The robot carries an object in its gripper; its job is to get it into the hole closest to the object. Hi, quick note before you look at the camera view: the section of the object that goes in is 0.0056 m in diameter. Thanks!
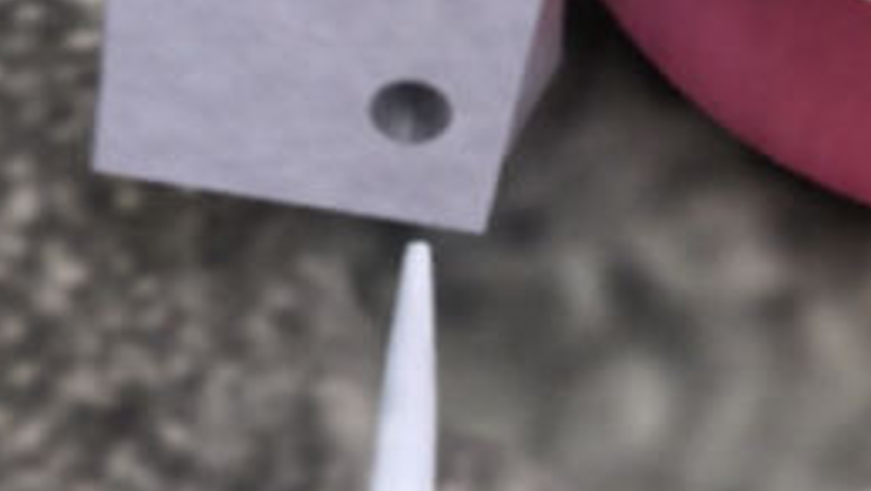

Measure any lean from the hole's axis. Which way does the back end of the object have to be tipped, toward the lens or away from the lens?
Toward the lens
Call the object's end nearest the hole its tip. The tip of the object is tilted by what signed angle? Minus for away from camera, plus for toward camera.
+2°
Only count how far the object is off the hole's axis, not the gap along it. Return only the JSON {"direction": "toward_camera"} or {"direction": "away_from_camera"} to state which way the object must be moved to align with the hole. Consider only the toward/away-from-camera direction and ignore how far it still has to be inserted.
{"direction": "toward_camera"}
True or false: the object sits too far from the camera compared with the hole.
True
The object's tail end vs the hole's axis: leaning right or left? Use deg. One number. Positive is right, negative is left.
1
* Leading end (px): (418, 250)
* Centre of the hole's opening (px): (410, 112)
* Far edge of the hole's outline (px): (407, 141)
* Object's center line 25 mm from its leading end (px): (404, 448)
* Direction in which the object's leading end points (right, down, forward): [0.00, -0.68, 0.73]
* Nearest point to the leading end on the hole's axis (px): (403, 181)
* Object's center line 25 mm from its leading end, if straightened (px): (400, 442)
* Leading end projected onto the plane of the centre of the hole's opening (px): (424, 180)
